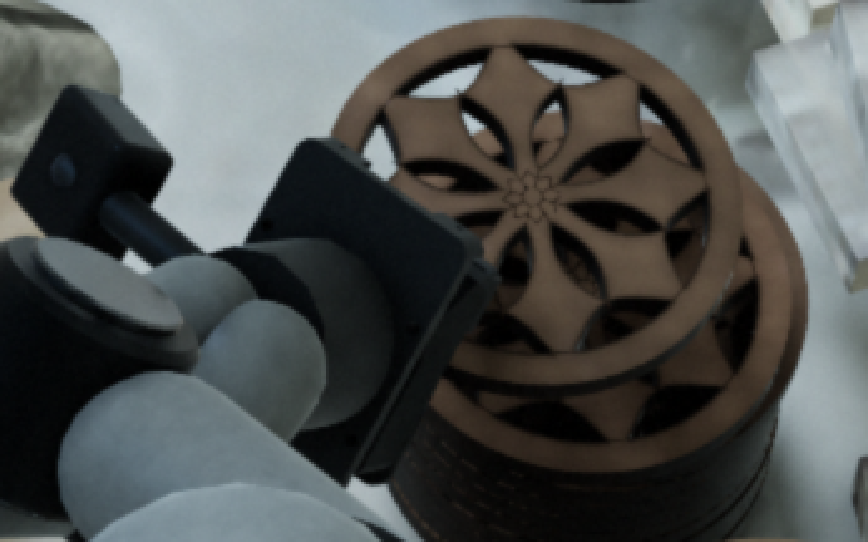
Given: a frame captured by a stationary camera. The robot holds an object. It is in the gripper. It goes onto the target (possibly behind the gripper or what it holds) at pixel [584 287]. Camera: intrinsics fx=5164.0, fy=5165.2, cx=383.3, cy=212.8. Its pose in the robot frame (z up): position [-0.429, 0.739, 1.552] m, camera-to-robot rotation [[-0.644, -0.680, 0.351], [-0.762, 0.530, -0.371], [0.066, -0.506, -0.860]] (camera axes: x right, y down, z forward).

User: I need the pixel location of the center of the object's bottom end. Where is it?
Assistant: (528, 211)
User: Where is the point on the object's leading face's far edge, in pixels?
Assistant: (562, 36)
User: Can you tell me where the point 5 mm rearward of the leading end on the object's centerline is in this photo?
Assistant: (530, 204)
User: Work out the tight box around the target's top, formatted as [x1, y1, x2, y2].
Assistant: [377, 110, 790, 473]
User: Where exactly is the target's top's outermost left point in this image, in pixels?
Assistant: (379, 248)
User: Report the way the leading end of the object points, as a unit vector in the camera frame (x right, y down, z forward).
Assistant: [-0.09, 0.50, 0.86]
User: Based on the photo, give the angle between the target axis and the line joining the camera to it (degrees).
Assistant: 30
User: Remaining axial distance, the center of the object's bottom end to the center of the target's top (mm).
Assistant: 35.7 mm
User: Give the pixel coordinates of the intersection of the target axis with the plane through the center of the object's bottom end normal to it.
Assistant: (595, 232)
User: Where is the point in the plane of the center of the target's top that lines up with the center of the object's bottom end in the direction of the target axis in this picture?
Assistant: (519, 267)
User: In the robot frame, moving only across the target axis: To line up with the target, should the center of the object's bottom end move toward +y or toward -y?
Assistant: -y
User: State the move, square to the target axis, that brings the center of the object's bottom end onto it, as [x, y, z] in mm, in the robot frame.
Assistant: [-19.1, -11.8, 0.0]
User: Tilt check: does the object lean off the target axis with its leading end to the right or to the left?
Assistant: Left
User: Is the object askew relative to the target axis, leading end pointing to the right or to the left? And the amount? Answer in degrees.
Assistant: 2° left
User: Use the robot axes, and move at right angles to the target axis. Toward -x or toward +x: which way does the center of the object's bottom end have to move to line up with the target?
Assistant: -x
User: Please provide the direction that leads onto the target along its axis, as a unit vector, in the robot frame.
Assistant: [0.00, 0.00, -1.00]
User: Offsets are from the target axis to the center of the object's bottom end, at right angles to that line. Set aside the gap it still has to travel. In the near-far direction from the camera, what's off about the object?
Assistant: It's too far from the camera.
